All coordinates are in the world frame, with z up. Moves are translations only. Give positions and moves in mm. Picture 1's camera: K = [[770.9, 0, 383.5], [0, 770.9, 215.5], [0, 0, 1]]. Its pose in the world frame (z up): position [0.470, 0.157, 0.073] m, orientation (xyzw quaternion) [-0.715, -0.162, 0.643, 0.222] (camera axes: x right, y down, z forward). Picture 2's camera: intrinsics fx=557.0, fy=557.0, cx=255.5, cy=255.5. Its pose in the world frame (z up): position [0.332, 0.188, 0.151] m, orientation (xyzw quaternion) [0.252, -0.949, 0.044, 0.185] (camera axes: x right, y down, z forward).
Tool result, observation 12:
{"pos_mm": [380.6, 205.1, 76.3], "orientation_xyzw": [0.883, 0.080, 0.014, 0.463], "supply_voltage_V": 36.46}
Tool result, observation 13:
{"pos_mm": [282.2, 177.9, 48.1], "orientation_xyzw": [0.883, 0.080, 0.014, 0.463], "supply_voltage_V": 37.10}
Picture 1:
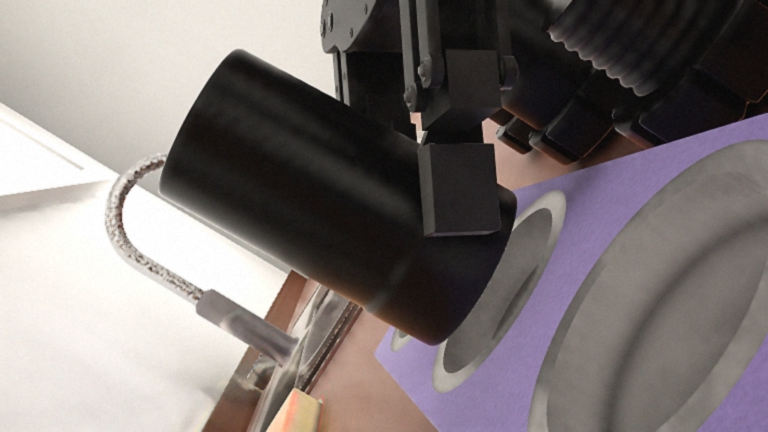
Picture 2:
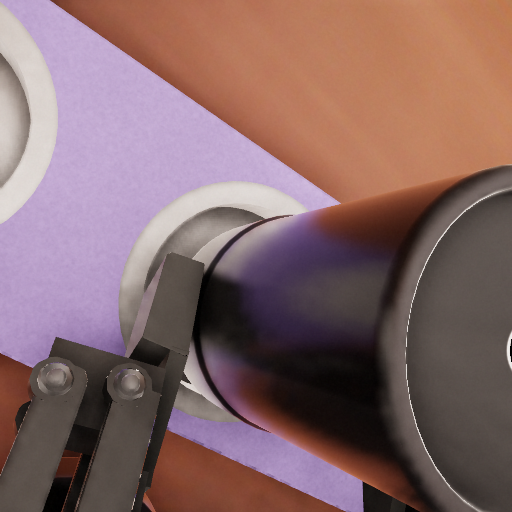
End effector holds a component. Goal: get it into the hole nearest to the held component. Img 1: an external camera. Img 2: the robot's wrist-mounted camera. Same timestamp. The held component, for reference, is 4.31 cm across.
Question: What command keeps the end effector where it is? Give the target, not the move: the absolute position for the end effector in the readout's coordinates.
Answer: [282.2, 177.9, 48.1]
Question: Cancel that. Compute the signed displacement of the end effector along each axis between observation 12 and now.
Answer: [-98.4, -27.2, -28.2]
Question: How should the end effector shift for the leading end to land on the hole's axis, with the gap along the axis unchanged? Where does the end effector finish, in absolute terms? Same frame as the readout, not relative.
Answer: [286.5, 176.3, 48.1]
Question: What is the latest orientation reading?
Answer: [0.883, 0.080, 0.014, 0.463]
